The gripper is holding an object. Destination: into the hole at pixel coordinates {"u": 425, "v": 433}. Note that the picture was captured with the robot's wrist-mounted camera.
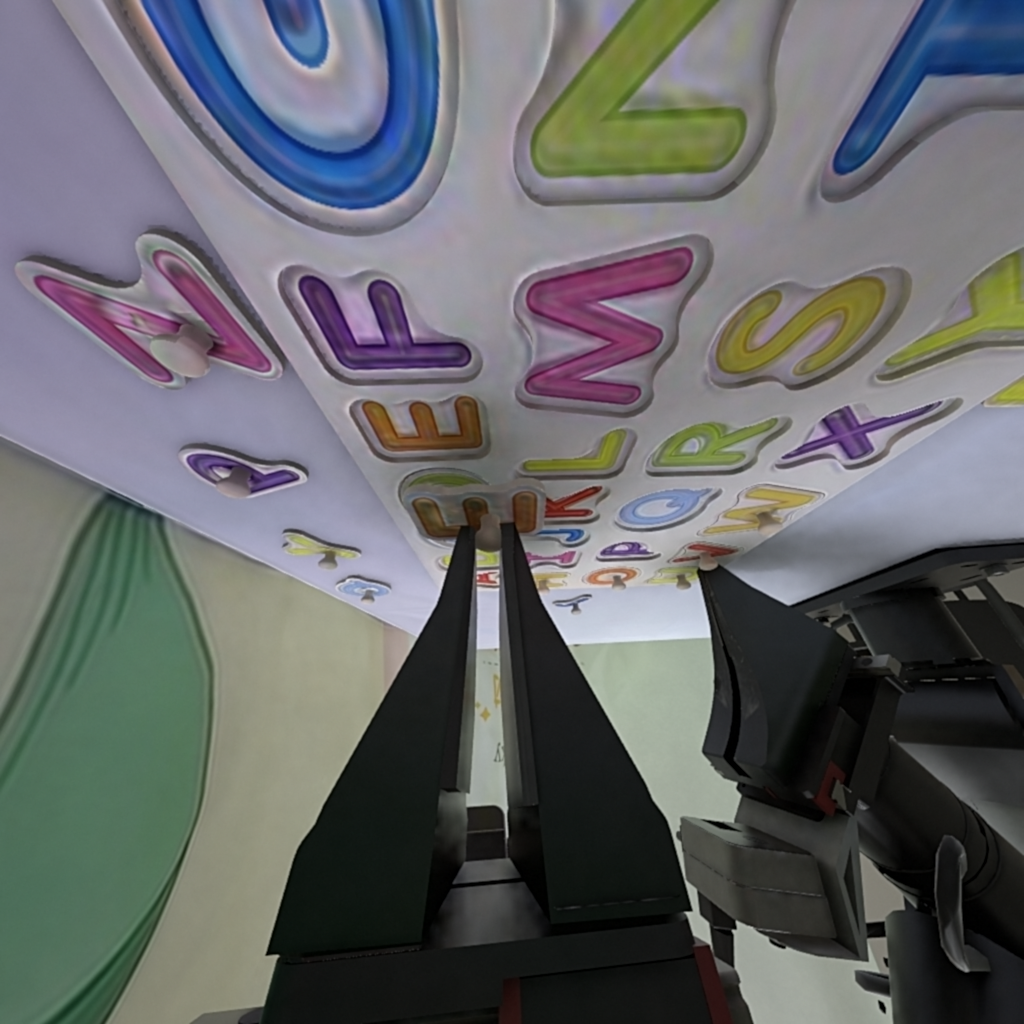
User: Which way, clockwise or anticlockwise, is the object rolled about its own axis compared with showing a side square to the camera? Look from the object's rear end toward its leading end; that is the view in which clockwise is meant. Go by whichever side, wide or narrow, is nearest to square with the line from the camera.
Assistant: Anticlockwise

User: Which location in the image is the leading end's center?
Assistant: (478, 508)

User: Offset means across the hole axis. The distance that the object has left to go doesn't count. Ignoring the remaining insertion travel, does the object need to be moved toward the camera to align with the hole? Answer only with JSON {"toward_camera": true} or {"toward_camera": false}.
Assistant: {"toward_camera": true}

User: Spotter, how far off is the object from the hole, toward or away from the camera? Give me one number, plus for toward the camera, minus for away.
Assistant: -4.5 mm

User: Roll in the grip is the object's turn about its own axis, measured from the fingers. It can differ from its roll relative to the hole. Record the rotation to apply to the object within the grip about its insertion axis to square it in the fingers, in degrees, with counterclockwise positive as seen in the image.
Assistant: -7°

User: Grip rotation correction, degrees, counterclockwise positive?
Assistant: -7°

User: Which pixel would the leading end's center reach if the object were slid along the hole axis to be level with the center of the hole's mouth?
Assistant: (479, 448)

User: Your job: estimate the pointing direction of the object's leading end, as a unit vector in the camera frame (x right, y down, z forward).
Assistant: [-0.04, -0.83, 0.55]

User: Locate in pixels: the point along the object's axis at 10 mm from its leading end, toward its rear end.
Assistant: (477, 534)

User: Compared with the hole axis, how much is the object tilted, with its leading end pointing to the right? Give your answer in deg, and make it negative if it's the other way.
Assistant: 0

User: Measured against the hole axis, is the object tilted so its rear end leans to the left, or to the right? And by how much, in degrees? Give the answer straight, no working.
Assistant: 0°

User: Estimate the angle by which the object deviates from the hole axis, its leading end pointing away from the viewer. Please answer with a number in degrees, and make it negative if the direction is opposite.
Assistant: 3

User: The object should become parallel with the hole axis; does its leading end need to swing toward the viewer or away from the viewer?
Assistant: Toward

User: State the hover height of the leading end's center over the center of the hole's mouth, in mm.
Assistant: 27.2 mm

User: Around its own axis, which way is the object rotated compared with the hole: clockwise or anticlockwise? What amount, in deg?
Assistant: 0°
